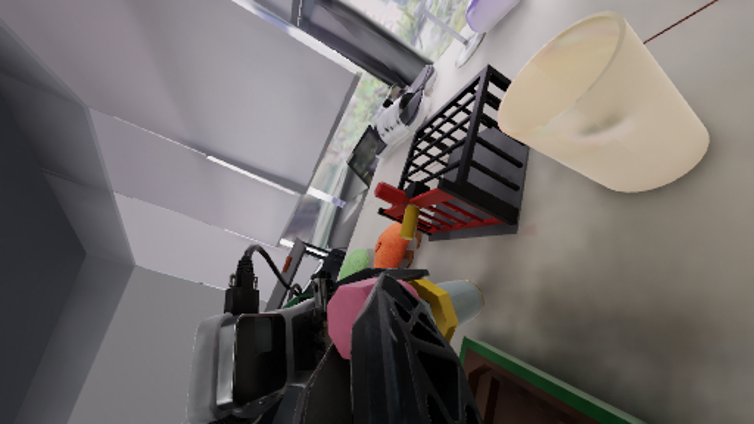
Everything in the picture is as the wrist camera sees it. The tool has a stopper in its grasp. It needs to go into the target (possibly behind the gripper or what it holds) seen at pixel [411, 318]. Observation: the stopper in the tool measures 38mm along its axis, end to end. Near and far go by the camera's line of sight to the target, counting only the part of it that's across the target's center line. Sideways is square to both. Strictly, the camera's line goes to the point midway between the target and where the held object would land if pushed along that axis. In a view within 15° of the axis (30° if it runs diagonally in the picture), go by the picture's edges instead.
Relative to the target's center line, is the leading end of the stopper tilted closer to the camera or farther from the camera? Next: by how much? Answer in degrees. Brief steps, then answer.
If it were straight, the stopper would be seen about 32° from end-on
It's seen about 35° from end-on
Its rear end leans 35 - 32 = 3° farther from the camera, so its leading end points closer to the camera
So: 3 degrees closer
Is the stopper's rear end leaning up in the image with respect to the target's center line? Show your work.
Leading end at [403, 301]
30 mm back along its center line: [363, 318]
If it were straight, that would be at [364, 310]
The difference has a component of 6.7 px down in the image
At about 2.69 px/mm, that's 6.7 / 2.69 = 2.5 mm
Its rear end leans asin(2.5 / 30) = 5° that way, so its leading end points up in the image
So: No
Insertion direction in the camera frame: [0.60, 0.16, 0.78]
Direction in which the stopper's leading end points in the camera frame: [0.62, 0.06, 0.78]
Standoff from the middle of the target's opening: 5.5 mm
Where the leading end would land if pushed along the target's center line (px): [409, 299]
